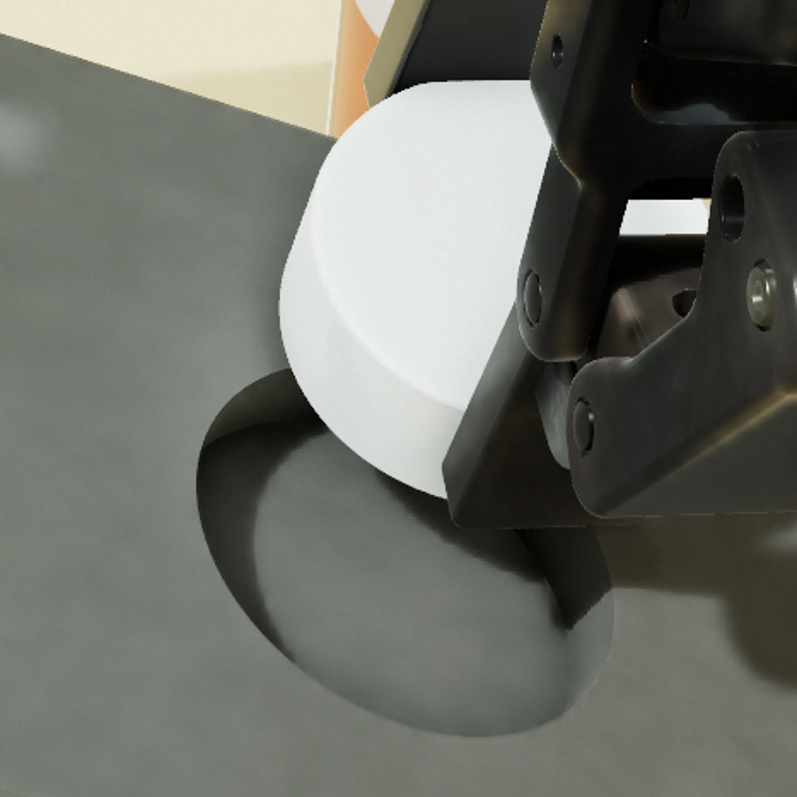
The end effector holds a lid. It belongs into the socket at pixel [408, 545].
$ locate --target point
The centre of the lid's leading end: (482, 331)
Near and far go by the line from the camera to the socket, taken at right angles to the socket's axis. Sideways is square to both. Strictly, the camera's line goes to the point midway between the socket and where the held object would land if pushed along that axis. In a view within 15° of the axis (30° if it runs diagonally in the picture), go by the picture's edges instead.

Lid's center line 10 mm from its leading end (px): (503, 279)
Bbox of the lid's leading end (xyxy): [279, 160, 684, 509]
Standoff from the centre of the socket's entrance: 7.6 mm
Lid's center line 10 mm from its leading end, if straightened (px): (524, 272)
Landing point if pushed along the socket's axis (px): (451, 375)
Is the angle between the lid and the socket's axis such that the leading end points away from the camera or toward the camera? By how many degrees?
14° away
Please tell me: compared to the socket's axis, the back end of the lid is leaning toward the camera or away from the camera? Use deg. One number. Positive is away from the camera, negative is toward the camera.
-14
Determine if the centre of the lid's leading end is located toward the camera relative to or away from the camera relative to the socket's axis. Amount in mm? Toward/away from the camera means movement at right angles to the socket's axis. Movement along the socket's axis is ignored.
25.6 mm away
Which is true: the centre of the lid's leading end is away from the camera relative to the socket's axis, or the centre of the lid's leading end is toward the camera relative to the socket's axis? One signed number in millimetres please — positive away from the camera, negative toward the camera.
+25.6
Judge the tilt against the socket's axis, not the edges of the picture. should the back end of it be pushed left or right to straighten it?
right
